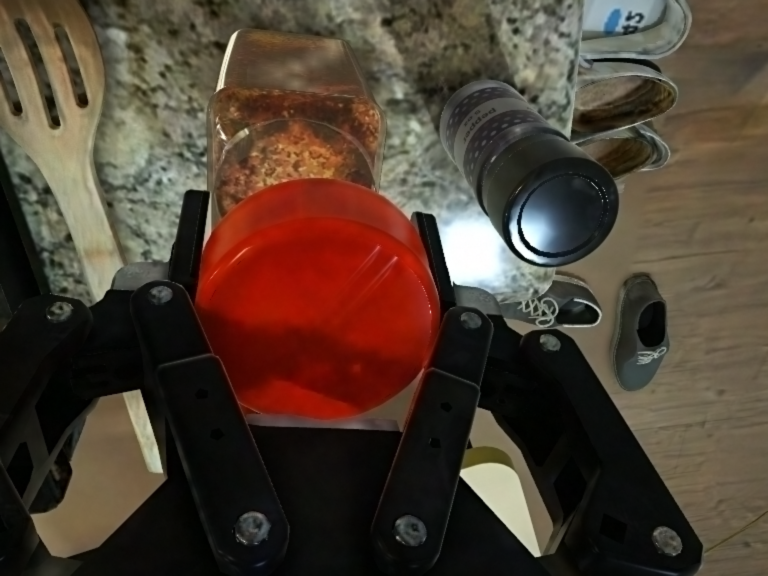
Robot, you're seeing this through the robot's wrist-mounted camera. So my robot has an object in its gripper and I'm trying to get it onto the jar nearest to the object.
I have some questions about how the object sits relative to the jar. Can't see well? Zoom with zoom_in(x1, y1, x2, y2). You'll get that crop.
zoom_in(90, 20, 510, 440)
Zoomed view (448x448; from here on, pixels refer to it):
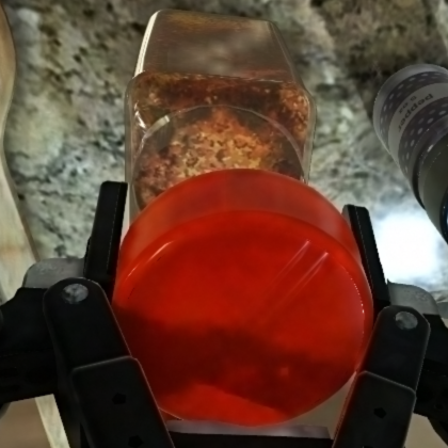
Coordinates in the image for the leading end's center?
(240, 280)
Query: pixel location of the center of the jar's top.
(221, 222)
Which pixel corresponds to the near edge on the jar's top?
(215, 131)
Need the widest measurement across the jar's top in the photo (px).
187
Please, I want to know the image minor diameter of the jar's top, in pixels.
168
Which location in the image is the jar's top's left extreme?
(125, 227)
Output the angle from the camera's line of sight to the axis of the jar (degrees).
25.7
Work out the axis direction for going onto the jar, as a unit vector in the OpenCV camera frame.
[-0.13, -0.51, 0.85]
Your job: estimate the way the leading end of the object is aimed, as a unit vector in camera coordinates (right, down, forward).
[-0.13, -0.53, 0.84]
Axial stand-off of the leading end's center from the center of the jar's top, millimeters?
31.7 mm
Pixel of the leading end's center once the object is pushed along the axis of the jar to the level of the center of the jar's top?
(236, 222)
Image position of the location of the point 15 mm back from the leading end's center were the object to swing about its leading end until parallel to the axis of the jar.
(243, 315)
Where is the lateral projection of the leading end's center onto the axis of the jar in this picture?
(223, 281)
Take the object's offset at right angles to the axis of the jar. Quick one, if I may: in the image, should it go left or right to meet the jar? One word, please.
left
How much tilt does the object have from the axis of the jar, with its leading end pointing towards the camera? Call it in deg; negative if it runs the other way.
+1.3
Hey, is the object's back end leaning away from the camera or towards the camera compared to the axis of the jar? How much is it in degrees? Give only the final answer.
1.3° away
